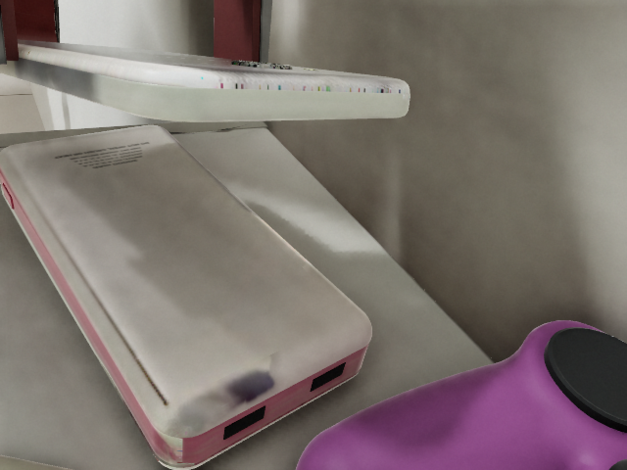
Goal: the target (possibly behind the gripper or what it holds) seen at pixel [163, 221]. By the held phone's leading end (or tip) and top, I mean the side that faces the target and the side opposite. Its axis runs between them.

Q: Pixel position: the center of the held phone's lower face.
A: (154, 85)

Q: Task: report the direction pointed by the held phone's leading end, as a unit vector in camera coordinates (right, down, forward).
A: [-0.08, 0.94, 0.33]

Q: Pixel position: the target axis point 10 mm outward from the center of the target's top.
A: (163, 197)

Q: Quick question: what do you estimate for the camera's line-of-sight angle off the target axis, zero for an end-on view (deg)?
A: 54 degrees

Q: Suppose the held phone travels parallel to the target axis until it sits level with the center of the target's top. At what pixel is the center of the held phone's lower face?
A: (155, 218)

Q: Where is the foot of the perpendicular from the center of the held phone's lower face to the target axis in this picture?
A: (163, 89)

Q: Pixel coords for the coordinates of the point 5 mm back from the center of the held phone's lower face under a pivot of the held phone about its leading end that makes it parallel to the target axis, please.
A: (153, 69)

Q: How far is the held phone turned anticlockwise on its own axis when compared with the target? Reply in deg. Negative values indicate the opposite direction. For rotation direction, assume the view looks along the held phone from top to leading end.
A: 2

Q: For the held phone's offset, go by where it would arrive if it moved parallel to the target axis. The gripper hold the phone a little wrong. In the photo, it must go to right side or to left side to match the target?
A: Right side

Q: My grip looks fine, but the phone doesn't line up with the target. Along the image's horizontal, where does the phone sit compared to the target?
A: To the left of it.

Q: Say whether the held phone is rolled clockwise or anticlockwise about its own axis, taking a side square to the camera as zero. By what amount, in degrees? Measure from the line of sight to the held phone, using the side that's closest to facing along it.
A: Anticlockwise, 27 degrees

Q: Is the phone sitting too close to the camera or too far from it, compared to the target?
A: Too far

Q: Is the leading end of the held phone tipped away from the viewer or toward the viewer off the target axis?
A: Toward

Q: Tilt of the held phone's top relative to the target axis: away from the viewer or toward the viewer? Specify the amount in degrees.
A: Away, 18 degrees
